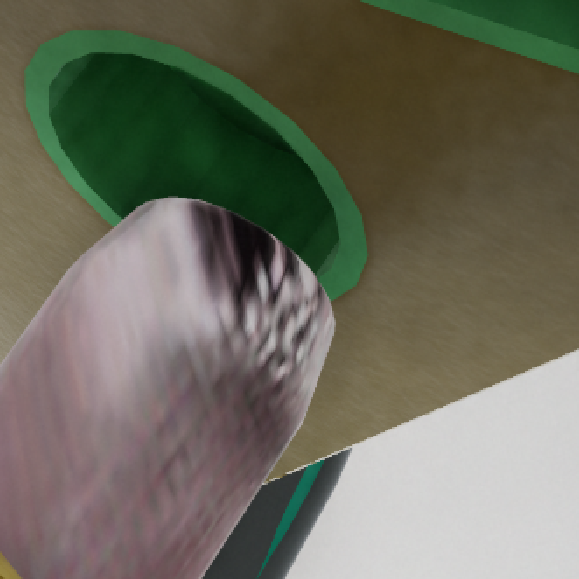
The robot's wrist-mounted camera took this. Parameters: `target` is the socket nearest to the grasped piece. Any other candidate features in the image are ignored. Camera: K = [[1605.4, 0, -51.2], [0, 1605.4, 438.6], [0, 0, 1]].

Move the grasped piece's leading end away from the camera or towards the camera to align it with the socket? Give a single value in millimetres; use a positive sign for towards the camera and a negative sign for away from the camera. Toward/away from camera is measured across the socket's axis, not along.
-1.8
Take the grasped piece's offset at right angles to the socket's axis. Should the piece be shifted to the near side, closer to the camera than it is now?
No
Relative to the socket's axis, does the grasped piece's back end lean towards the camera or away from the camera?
away
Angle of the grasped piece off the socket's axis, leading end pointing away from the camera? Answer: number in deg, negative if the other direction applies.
-2
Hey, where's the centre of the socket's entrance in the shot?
[188, 176]
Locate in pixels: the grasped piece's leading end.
[244, 256]
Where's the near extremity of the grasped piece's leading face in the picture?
[277, 215]
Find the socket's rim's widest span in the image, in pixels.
336
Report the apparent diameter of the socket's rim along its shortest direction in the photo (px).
164
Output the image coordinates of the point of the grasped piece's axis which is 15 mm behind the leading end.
[130, 425]
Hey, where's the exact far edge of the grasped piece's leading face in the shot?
[216, 292]
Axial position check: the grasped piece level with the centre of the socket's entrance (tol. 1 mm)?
no
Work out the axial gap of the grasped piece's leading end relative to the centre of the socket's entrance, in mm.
3.7
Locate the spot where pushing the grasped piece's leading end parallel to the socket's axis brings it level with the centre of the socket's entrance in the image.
[271, 218]
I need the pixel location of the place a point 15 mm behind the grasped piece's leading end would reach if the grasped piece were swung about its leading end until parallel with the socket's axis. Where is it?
[130, 422]
